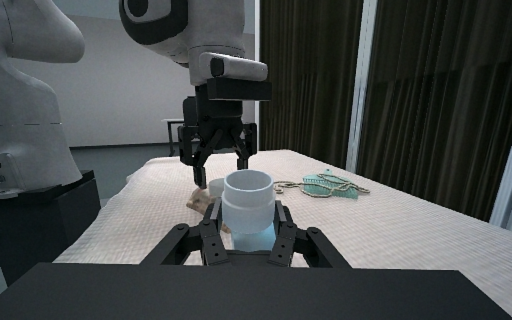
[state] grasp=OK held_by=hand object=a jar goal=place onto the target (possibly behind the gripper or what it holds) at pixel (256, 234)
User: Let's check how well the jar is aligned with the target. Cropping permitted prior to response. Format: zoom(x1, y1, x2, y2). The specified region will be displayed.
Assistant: zoom(170, 150, 330, 310)
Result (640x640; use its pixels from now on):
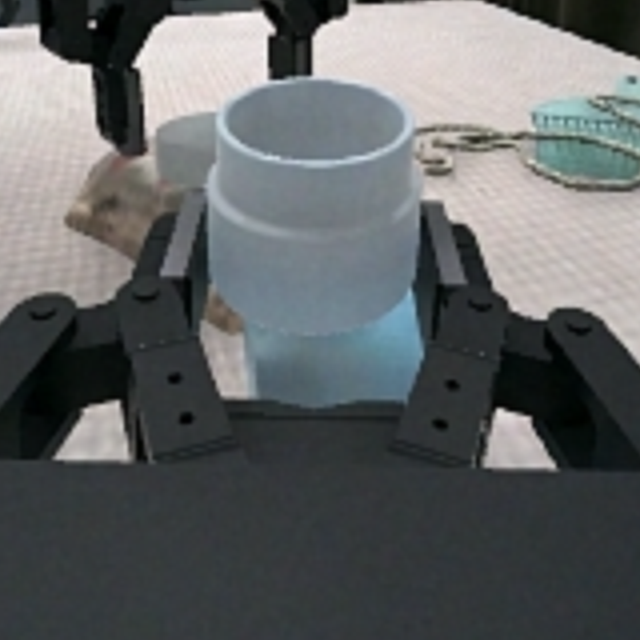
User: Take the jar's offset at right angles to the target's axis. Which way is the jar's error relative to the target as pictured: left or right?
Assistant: Left
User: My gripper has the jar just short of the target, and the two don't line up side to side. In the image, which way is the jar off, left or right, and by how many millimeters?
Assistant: Left, 8.2 mm
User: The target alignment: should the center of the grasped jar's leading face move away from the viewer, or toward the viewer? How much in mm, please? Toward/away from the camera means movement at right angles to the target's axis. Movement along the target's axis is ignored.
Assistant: 12.5 mm away
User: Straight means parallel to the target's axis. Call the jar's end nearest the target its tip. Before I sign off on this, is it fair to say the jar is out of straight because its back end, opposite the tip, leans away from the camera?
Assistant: No
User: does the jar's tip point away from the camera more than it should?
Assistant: yes
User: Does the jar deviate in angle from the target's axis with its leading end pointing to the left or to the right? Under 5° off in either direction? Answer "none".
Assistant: none
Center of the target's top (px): [346, 339]
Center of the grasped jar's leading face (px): [313, 266]
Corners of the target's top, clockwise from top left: [243, 302], [412, 283], [467, 384], [260, 412]
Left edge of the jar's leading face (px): [210, 265]
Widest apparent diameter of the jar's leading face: 205 px
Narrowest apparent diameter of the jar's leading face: 126 px
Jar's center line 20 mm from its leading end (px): [314, 195]
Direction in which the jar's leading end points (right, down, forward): [-0.03, 0.93, 0.36]
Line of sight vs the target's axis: 57°
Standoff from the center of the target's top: 28.4 mm
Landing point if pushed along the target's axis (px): [314, 369]
